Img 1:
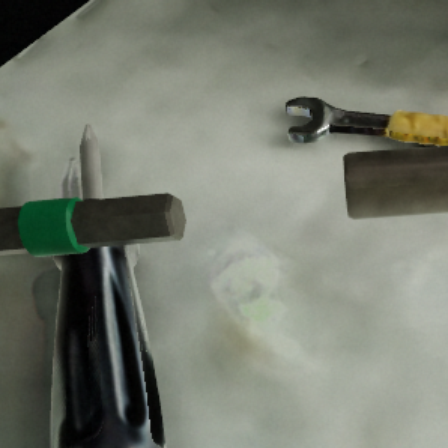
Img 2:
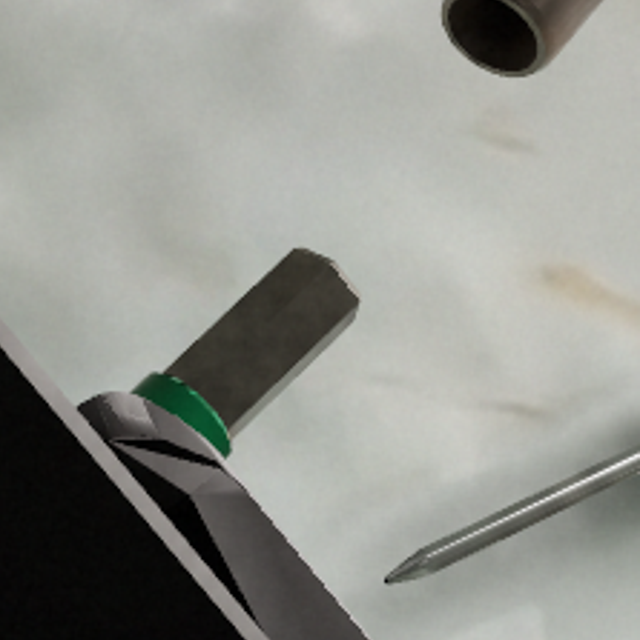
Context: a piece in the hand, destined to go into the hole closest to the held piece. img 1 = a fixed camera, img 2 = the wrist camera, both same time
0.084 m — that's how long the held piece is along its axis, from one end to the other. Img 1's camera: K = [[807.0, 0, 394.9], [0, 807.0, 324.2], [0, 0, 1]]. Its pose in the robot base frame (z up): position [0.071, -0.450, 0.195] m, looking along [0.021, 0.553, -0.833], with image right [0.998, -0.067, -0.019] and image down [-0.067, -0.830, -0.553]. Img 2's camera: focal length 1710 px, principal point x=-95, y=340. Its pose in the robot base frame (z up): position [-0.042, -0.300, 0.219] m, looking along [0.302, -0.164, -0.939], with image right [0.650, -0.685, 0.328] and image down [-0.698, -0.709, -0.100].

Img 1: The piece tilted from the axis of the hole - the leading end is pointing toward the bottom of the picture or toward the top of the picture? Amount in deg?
1° up
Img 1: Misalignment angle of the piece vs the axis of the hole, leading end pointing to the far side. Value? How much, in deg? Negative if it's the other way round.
-6
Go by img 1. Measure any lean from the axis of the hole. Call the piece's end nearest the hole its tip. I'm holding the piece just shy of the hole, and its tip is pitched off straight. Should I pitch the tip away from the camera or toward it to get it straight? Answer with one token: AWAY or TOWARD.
AWAY
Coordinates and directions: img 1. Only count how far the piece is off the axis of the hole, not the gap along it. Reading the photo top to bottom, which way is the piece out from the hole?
Toward the bottom
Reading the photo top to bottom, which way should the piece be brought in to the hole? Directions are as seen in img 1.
Toward the top
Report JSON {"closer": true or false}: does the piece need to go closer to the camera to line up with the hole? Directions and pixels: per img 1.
{"closer": false}
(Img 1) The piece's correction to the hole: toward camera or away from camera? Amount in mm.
Away from camera, 2.3 mm.
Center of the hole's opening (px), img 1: x=346, y=186
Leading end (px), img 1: x=178, y=216
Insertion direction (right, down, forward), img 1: [1.00, -0.08, 0.01]
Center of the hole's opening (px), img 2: x=492, y=33
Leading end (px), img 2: x=329, y=279
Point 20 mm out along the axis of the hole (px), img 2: x=374, y=169
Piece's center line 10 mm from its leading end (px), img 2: x=256, y=349
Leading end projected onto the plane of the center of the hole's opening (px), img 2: x=513, y=63
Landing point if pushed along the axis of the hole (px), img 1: x=347, y=204
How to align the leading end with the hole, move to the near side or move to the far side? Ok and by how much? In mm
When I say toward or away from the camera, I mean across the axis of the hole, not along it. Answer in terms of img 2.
1.7 mm to the near side
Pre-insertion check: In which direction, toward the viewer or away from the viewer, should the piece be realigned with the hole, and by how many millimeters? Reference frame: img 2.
Toward the viewer, 1.7 mm
